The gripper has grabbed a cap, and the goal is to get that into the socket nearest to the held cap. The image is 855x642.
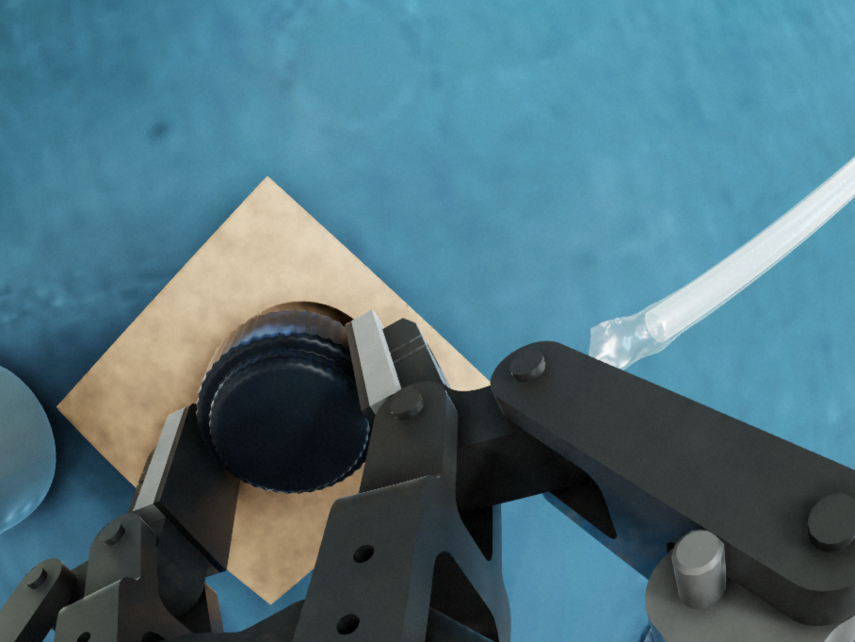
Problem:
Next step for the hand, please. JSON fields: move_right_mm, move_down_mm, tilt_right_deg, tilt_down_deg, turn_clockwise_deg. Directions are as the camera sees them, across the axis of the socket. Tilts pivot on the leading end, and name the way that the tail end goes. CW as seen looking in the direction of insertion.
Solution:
{"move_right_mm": 1.8, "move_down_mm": 0.3, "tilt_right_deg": 1, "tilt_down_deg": -18, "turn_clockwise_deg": 0}
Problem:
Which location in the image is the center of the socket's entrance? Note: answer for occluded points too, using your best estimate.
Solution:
(301, 384)
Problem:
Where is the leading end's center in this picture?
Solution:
(292, 389)
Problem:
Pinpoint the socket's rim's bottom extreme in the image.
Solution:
(300, 463)
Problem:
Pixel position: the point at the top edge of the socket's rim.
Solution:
(301, 301)
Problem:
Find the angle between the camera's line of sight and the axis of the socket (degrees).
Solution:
10
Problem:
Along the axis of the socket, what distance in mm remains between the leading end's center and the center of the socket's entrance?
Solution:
Unclear when looking along the axis: about 1 to 18 mm. A side view would settle it.
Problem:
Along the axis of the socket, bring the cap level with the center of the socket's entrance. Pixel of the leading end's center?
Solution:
(294, 383)
